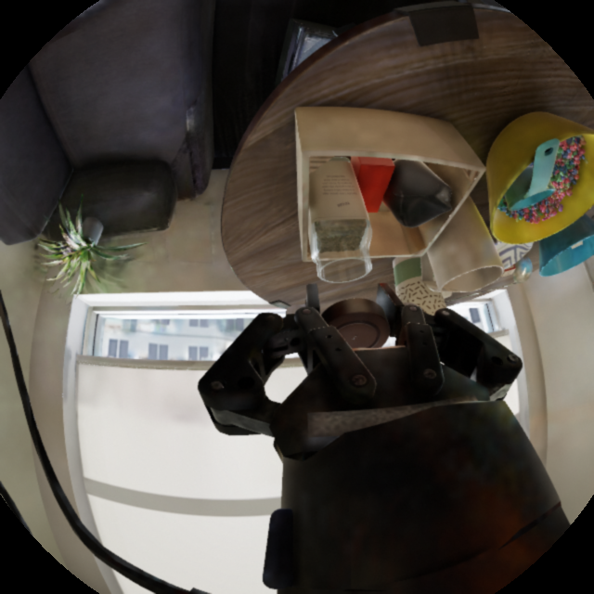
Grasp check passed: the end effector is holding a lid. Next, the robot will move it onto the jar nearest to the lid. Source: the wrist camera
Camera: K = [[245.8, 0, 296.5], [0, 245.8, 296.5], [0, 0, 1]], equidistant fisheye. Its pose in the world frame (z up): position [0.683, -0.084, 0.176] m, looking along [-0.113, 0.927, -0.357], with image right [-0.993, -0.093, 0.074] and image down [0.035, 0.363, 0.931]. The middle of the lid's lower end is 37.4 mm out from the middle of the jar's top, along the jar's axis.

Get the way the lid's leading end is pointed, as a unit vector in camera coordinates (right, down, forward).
[0.02, -0.65, 0.76]

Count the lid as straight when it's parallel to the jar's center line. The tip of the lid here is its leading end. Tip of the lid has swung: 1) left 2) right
1

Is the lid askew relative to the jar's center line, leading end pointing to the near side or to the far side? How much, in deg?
29.1° to the far side

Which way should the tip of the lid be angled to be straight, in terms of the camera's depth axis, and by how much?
Toward the camera, 29.1°

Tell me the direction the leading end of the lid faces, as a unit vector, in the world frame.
[-0.13, 0.47, -0.87]

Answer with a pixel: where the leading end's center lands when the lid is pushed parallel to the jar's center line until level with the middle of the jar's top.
(343, 271)

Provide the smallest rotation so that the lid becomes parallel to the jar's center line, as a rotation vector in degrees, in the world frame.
[-28, -8, 0]

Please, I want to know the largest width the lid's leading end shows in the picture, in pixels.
69

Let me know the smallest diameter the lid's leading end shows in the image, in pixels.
46

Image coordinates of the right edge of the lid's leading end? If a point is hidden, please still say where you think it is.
(385, 317)

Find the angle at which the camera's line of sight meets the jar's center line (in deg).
64.5

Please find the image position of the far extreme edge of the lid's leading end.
(355, 344)

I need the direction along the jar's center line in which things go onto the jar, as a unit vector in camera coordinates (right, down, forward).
[-0.07, -0.93, 0.36]

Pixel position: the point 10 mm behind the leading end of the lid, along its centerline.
(354, 335)

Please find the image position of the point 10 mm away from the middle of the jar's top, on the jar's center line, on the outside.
(347, 284)

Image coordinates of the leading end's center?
(352, 323)

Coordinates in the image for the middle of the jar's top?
(345, 271)
